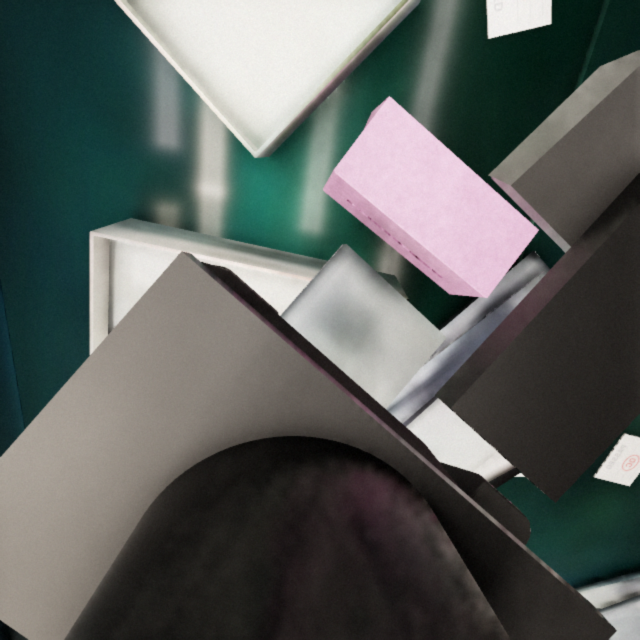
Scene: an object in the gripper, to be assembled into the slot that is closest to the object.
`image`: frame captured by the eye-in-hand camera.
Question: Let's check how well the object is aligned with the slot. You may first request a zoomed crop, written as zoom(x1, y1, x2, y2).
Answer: zoom(310, 180, 620, 490)
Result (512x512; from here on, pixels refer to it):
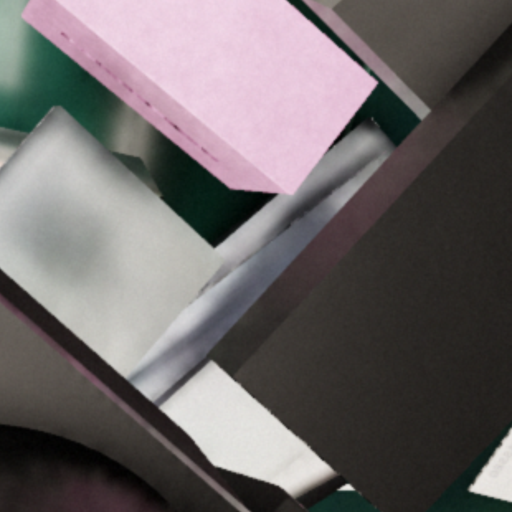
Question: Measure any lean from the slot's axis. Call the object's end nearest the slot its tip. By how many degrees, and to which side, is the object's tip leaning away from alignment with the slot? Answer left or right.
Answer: 4 degrees, right
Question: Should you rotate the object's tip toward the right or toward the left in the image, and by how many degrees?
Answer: Toward the left, 4°
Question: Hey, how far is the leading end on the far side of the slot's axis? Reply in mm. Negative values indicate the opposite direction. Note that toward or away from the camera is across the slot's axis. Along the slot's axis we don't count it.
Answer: -27
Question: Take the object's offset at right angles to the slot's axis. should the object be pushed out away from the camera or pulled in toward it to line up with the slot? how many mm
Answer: pushed out away from the camera, 27 mm
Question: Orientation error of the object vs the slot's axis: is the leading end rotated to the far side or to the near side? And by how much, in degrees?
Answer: far side, 3°
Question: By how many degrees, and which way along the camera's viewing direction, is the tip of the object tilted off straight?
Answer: 3° away from the camera
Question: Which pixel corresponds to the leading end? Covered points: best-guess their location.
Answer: (142, 183)
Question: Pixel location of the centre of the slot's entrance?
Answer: (141, 98)
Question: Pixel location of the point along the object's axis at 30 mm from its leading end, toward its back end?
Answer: (65, 272)
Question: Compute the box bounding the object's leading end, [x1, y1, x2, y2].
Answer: [56, 103, 225, 259]
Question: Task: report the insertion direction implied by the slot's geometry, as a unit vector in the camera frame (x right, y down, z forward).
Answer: [0.60, -0.80, -0.01]
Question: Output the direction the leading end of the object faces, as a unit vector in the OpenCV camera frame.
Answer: [0.66, -0.75, 0.04]
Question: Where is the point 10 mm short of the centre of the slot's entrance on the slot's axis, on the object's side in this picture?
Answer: (120, 125)
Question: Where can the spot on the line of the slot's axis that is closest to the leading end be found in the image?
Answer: (91, 163)
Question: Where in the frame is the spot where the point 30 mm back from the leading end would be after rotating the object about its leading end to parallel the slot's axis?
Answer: (71, 276)
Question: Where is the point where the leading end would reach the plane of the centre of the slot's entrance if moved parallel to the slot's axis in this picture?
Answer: (200, 107)
